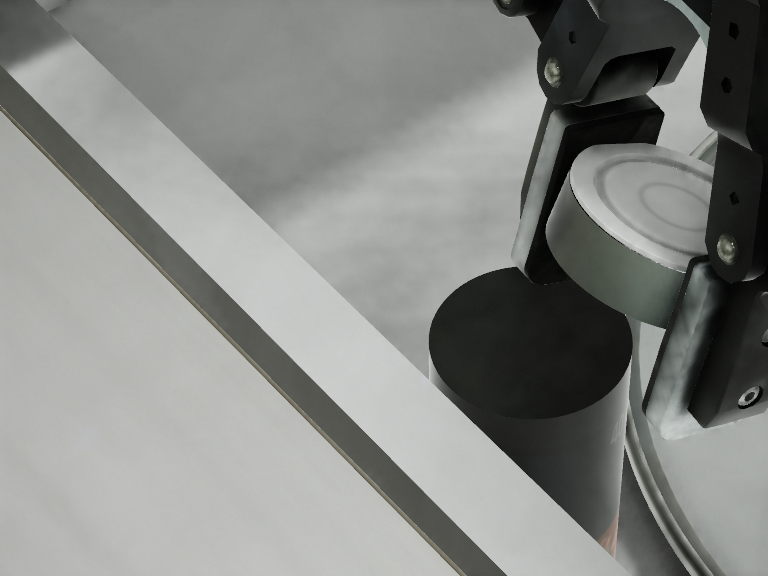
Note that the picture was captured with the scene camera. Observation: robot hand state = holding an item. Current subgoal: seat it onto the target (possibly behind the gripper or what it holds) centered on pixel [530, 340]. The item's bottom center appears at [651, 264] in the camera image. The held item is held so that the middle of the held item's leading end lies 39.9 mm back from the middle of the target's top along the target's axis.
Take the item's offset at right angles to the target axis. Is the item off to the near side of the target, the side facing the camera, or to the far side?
near

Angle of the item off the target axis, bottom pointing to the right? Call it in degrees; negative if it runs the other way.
-18

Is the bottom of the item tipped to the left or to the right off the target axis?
Left

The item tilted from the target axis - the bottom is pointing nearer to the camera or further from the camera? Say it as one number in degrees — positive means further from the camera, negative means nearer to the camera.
-15

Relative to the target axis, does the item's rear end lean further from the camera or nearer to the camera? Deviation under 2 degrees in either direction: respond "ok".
Further

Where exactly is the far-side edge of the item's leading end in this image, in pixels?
[643, 205]

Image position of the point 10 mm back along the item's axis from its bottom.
[672, 219]

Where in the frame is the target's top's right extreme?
[633, 346]

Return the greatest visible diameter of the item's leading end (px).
225

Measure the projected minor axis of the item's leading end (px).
109

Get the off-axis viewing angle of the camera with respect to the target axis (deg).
41

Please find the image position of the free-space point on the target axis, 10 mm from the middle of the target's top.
[531, 306]

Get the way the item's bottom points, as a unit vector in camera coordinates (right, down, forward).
[-0.31, 0.79, 0.53]

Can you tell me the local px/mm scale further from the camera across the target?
3.8

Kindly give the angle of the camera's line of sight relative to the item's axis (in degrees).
61

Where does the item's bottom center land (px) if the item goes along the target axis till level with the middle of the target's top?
[638, 406]

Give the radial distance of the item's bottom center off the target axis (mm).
26.4
